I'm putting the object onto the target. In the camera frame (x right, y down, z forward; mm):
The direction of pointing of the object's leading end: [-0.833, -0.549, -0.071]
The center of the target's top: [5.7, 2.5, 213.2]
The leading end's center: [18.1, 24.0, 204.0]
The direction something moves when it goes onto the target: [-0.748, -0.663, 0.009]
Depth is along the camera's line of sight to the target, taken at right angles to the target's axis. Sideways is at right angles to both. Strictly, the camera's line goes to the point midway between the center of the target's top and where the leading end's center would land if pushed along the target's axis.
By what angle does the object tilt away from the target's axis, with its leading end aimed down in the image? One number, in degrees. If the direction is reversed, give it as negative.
8

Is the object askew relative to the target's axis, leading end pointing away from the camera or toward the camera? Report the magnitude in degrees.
toward, 5°

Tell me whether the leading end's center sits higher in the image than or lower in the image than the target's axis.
lower

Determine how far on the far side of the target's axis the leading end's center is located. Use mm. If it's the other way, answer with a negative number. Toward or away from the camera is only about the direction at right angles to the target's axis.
-8.9
